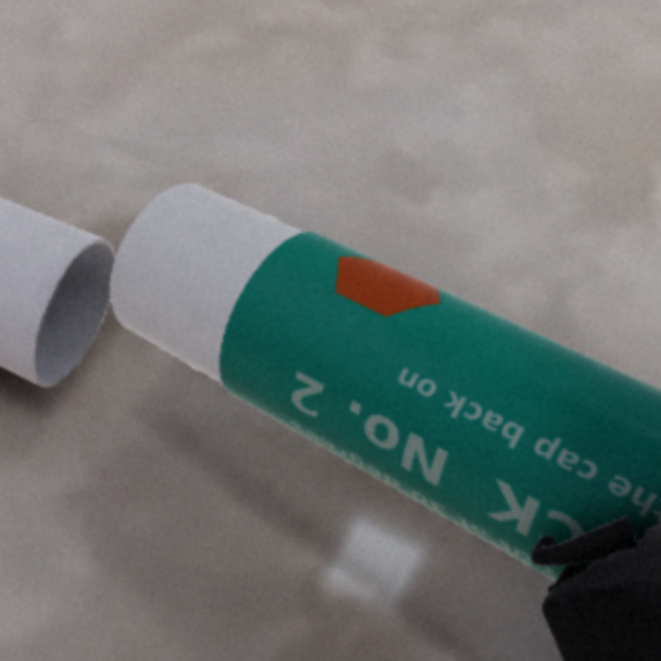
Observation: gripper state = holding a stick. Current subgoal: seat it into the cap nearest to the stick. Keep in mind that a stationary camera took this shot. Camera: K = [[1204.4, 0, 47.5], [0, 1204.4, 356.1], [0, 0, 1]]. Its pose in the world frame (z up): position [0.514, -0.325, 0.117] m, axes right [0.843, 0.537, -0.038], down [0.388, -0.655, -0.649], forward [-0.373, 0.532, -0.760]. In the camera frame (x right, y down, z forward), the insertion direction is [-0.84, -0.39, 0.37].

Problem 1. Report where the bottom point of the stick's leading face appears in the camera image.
(126,327)

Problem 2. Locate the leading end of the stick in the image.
(162,257)

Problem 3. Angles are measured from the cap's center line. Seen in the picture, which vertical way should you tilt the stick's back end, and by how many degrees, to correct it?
Up, 4.7°

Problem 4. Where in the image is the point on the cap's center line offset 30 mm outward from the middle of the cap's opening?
(304,415)

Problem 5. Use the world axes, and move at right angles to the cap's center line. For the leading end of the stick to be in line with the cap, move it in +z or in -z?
-z

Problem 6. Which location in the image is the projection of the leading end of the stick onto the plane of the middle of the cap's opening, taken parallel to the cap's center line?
(89,227)

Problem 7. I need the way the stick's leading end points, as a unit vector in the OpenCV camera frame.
[-0.70, -0.43, 0.57]

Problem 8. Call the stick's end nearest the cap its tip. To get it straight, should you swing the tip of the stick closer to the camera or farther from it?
closer

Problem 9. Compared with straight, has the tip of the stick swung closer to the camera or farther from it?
farther

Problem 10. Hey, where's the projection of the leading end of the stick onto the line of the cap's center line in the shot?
(144,344)

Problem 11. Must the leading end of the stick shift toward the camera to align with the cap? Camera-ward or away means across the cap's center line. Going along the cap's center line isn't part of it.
no

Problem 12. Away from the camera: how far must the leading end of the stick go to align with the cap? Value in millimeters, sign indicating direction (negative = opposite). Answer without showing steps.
6.7

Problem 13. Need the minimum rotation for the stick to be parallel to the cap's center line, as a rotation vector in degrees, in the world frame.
[0, 7, 12]

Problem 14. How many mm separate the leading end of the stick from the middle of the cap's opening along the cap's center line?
9.6 mm

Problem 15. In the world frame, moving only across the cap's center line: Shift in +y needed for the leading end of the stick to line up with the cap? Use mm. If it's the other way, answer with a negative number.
-3.4

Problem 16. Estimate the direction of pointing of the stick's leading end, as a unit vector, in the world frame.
[-0.97, 0.21, -0.12]

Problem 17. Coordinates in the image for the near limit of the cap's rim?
(47,304)

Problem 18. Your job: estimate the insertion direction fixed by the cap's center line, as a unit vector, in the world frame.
[-1.00, 0.00, 0.00]

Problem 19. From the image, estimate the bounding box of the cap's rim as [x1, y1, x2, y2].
[35, 243, 113, 383]

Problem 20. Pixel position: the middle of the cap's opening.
(75,314)

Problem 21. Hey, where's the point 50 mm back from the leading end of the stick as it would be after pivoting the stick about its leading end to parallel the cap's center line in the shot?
(616,442)

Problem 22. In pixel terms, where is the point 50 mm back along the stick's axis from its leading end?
(587,475)
